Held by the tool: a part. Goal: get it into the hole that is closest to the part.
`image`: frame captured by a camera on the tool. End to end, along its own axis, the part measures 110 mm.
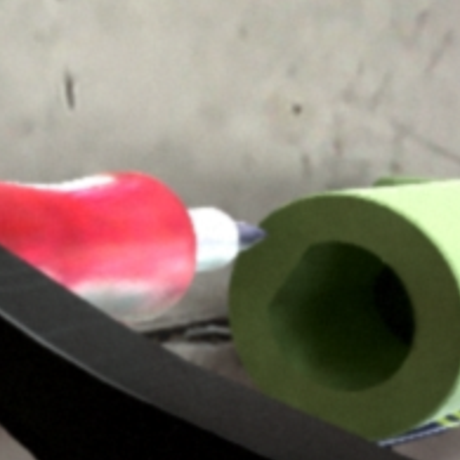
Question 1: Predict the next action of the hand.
Shift the part 13 mm toward the bottom of the picture and 1 mm to the near side. Then slide it straight in.
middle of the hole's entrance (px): (337, 316)
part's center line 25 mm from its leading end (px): (165, 242)
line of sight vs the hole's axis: 27°
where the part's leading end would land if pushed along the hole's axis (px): (306, 228)
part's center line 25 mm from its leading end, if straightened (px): (166, 247)
